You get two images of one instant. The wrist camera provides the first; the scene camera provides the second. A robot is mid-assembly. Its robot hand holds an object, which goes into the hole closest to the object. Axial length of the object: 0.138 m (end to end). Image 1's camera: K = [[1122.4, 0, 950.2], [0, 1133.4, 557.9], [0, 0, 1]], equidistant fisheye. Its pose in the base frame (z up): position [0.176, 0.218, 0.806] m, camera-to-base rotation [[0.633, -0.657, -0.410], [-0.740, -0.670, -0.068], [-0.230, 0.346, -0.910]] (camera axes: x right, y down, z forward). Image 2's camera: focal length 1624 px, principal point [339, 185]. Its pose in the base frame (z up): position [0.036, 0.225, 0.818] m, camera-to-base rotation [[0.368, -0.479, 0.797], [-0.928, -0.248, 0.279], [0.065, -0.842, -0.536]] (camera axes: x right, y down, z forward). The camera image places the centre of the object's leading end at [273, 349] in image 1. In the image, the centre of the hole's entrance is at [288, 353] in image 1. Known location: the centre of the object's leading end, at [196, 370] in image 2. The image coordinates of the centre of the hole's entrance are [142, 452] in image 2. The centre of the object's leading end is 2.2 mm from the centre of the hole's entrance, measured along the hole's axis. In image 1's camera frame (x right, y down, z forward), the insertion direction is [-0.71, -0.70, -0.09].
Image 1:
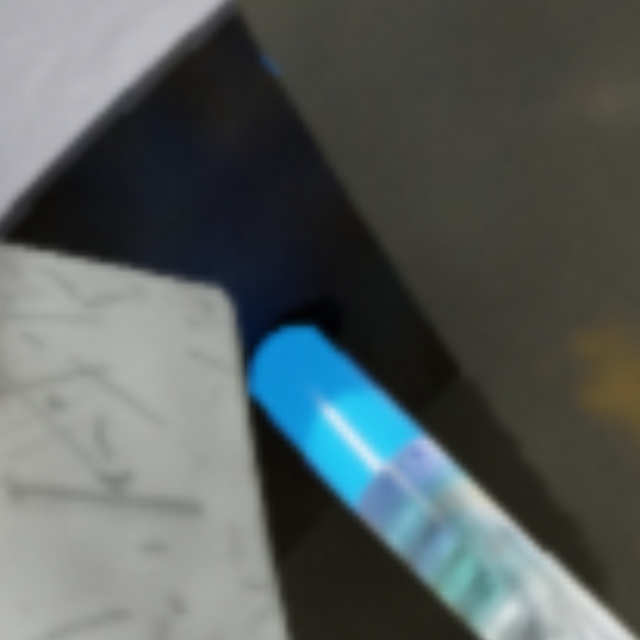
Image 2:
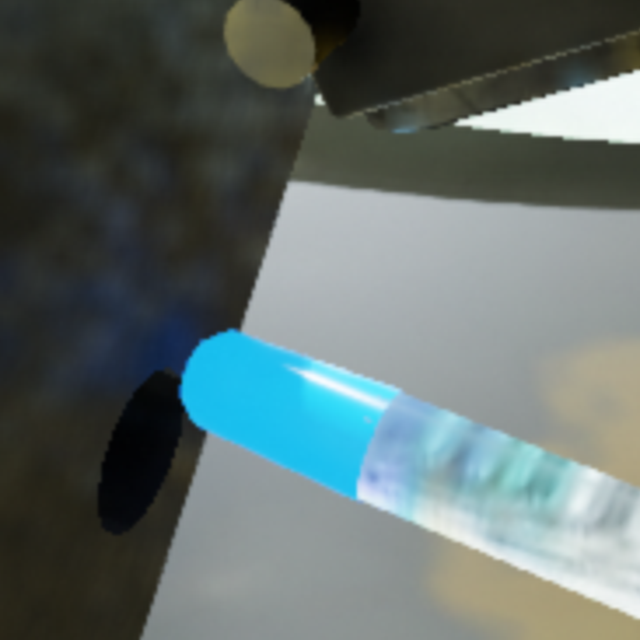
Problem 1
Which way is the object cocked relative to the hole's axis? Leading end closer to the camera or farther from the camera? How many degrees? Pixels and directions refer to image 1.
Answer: 3° closer

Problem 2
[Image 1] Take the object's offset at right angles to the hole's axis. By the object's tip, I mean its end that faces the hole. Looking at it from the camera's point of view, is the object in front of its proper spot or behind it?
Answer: front
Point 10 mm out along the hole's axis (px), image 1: [355, 432]
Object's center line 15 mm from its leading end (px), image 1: [392, 474]
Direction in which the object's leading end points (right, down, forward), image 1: [-0.72, -0.68, -0.15]
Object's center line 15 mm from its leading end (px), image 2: [380, 446]
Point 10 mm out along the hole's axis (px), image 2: [262, 496]
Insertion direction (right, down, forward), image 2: [-0.91, -0.27, 0.32]
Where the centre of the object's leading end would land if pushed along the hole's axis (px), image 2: [170, 361]
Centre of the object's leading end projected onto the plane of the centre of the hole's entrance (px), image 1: [259, 331]
